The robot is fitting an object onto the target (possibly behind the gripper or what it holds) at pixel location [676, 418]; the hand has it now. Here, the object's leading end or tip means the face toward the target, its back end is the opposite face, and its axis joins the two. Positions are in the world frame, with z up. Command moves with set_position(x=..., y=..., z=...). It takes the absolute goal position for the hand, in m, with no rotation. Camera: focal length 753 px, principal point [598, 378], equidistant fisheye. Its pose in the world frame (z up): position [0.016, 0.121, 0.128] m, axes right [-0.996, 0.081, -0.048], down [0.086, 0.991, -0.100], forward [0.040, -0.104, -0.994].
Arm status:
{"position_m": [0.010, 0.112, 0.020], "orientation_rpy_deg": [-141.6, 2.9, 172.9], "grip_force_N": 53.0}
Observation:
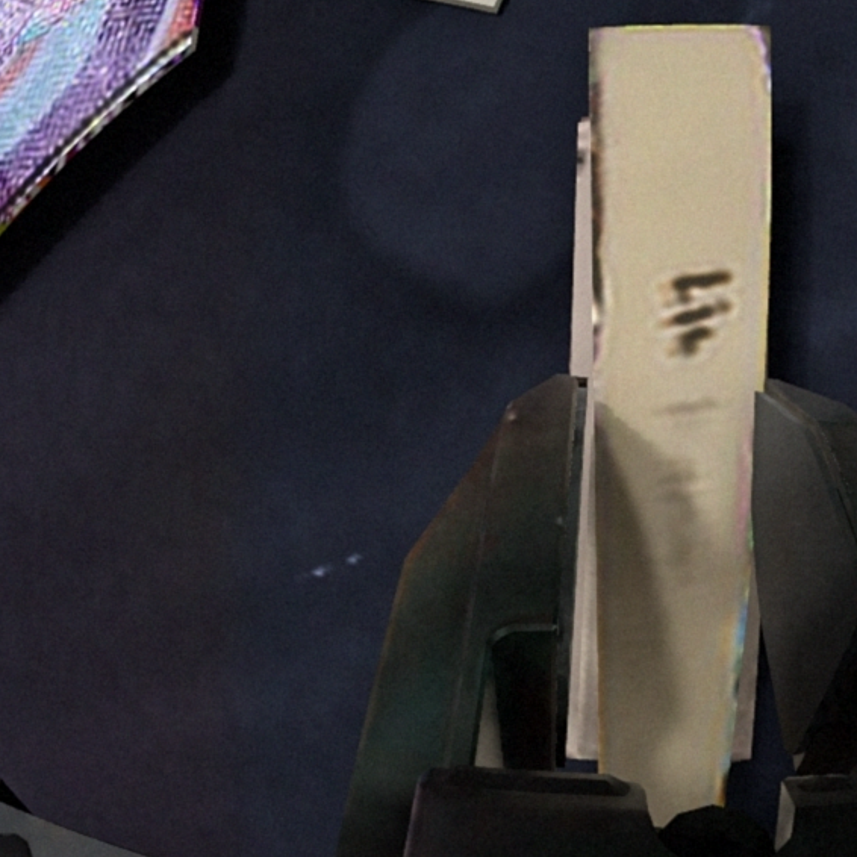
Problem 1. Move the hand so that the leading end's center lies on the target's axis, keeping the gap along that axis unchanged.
set_position(x=0.008, y=0.111, z=0.020)

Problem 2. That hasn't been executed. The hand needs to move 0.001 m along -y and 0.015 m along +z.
set_position(x=0.010, y=0.111, z=0.035)
